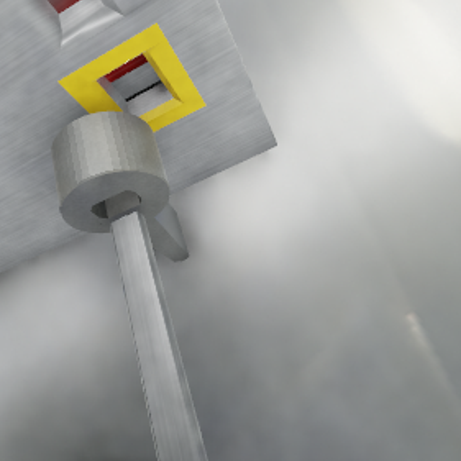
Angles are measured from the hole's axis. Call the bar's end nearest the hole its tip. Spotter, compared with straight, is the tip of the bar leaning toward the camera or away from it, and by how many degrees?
Away from the camera, 5.6°

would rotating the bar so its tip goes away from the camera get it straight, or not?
no

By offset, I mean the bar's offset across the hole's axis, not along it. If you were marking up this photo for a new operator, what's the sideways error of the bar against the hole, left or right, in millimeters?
Right, 2.0 mm

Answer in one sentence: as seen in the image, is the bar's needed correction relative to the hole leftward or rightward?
Its needed correction is leftward.

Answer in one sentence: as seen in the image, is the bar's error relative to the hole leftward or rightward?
Its error is rightward.
